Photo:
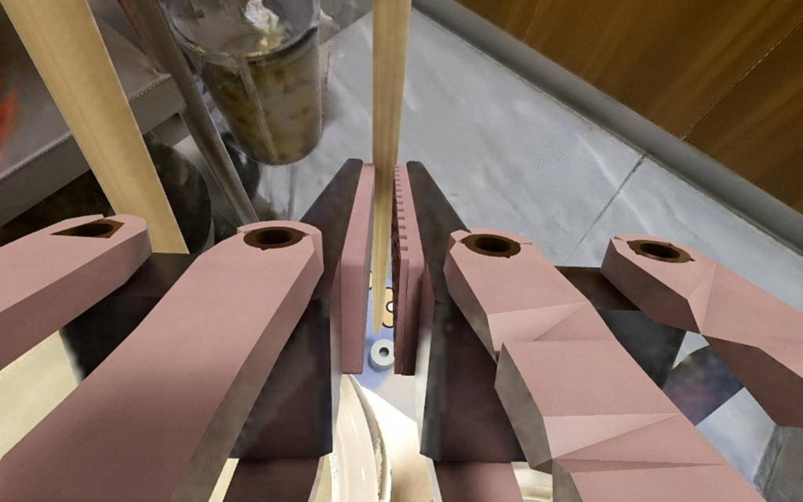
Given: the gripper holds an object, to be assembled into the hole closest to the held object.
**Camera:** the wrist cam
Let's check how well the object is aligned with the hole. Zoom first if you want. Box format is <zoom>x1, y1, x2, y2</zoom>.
<zoom>320, 290, 420, 390</zoom>
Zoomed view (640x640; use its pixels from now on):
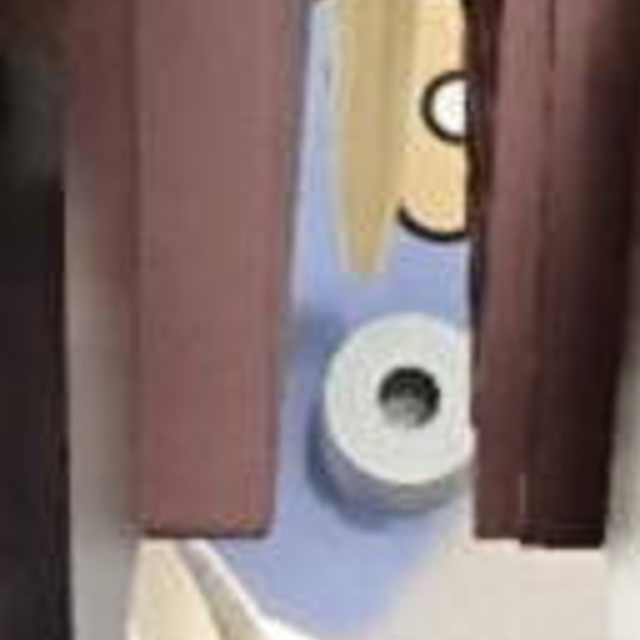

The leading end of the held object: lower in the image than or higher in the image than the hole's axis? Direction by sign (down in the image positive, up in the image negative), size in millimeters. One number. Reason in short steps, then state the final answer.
Lower end at (363, 262), hole at (408, 397)
Gap along the axis ≈ 6.4 mm
Pushed straight in, it lands at (362, 281)
Its miss has a component of 115.5 px up in the image
Scale that way ≈ 11.42 px/mm
Offset = 115.5 / 11.42 = 10.1 mm
Answer: -10.1

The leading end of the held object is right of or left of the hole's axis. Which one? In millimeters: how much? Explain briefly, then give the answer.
Lower end at (363, 262), hole at (408, 397)
Gap along the axis ≈ 6.4 mm
Pushed straight in, it lands at (362, 281)
Its miss has a component of 49.0 px left
Scale that way ≈ 11.38 px/mm
Offset = 49.0 / 11.38 = 4.3 mm
Answer: left, 4.3 mm

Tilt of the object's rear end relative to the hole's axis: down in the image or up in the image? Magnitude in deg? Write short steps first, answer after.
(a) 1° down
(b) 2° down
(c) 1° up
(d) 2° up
Lower end at (363, 262)
50 mm back along its center line: (372, 46)
If it were straight, that would be at (373, 74)
The difference has a component of 28.0 px up in the image
At about 13.73 px/mm, that's 28.0 / 13.73 = 2.0 mm
Its rear end leans asin(2.0 / 50) = 2° that way, so its lower end points down in the image
Answer: d

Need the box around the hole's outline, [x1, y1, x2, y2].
[376, 365, 440, 430]

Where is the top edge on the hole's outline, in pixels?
(409, 365)

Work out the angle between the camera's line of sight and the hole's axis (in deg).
12°

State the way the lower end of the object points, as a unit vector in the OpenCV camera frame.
[-0.07, 0.47, 0.88]

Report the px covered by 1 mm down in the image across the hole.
11.6

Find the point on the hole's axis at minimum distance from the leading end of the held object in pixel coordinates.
(410, 381)
